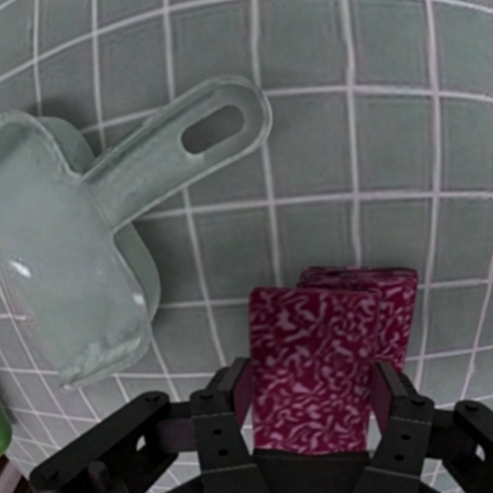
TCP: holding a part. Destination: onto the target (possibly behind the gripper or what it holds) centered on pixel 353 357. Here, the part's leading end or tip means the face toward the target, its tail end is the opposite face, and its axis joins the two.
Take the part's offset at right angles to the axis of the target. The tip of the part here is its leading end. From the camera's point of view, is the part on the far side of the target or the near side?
The near side

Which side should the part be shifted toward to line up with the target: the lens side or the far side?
the far side

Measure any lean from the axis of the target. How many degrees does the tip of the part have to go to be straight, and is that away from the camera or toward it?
19°, toward the camera

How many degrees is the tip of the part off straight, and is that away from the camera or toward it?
19°, away from the camera

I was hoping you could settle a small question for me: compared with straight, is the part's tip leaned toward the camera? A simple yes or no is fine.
No

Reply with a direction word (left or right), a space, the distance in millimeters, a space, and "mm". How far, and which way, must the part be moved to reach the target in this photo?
right 21.8 mm
